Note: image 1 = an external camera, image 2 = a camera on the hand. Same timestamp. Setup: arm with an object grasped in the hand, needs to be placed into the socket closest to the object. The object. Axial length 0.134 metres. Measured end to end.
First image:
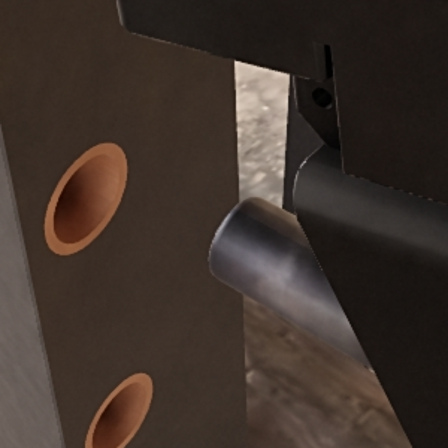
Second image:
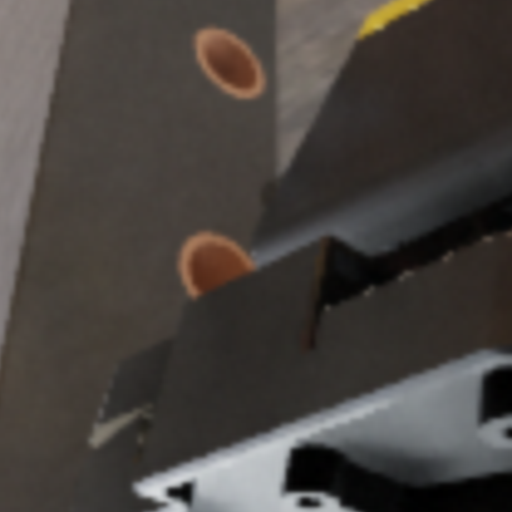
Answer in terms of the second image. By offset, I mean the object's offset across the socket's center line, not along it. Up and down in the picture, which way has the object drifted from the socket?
Up
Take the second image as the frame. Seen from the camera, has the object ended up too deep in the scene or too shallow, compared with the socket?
Too shallow
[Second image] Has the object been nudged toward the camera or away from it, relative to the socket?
Toward it
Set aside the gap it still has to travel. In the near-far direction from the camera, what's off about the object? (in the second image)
It's too near the camera.
